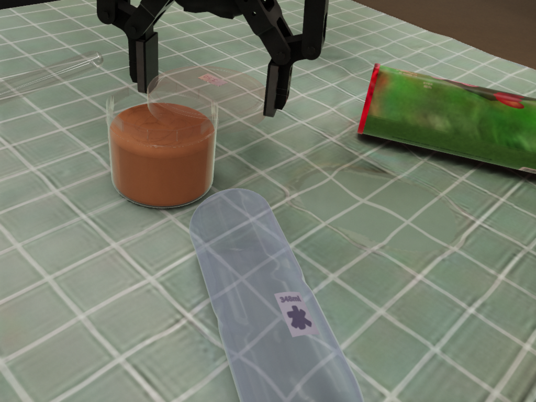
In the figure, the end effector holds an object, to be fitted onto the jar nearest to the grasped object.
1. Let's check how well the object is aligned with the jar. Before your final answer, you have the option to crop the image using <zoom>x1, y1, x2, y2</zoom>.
<zoom>80, 0, 410, 330</zoom>
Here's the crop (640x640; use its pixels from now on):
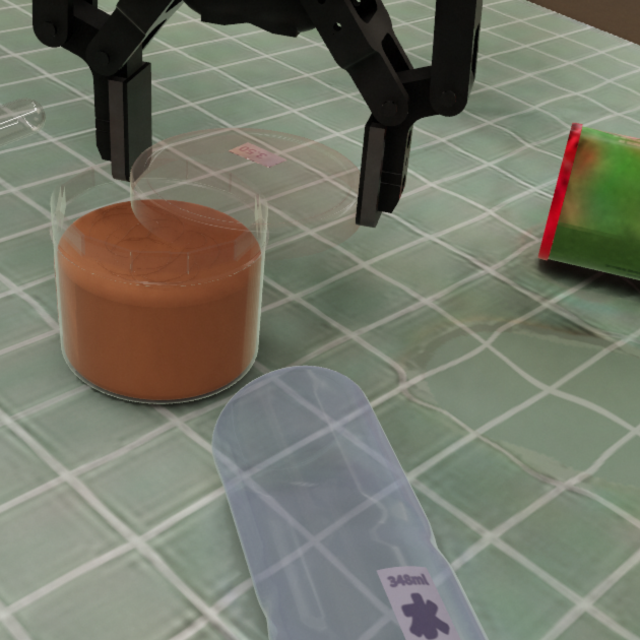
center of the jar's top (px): [161, 202]
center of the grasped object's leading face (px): [248, 202]
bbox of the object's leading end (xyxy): [130, 152, 363, 260]
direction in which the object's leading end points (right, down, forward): [-0.10, 0.79, 0.60]
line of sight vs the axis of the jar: 62°
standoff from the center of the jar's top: 8.9 mm
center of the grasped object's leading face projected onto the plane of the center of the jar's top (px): [247, 223]

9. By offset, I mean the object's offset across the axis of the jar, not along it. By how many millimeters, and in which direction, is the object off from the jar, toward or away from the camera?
13.2 mm toward the camera

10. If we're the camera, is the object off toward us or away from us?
toward us
